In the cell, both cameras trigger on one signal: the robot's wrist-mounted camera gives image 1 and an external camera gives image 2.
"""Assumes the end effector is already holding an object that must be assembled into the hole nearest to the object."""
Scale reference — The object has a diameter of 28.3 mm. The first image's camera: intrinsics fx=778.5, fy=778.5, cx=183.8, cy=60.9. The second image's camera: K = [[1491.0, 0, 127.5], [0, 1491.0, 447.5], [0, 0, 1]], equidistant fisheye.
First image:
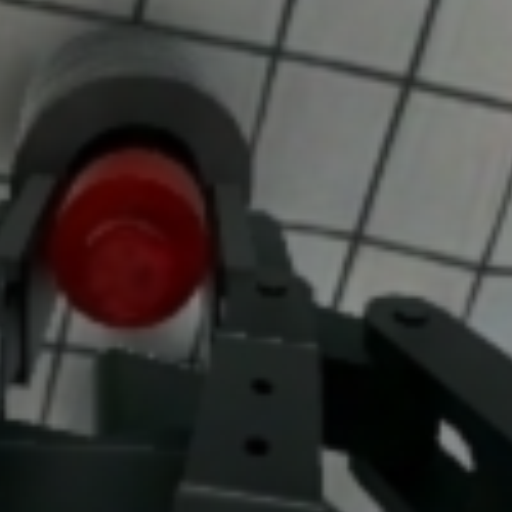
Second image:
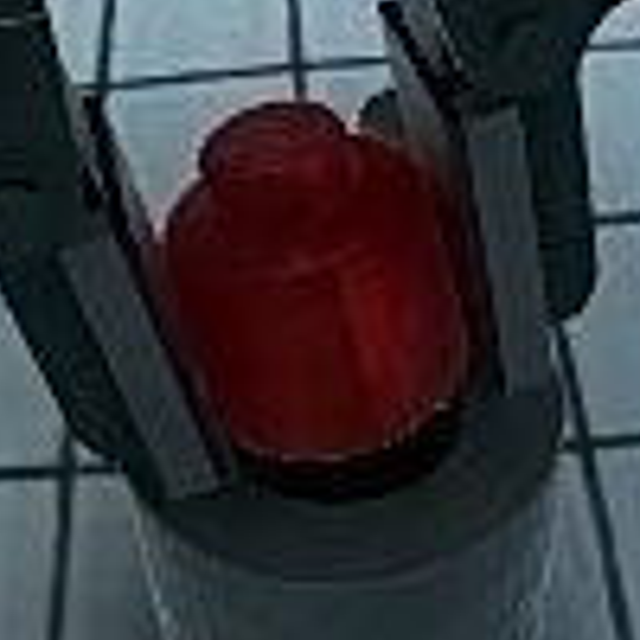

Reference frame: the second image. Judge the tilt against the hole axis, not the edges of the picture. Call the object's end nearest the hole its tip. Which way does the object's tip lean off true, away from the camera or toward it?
Toward
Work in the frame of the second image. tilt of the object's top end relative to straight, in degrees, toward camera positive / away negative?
-8°
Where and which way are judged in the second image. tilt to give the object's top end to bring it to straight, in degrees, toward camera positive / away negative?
+8°
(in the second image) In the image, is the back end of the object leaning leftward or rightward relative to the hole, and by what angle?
Leftward, 10°
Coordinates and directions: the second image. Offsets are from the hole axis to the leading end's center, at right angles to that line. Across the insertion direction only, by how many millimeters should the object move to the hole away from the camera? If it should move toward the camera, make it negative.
+2.7 mm
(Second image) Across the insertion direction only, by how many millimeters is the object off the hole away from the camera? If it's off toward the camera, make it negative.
-2.7 mm
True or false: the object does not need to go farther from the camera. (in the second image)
False
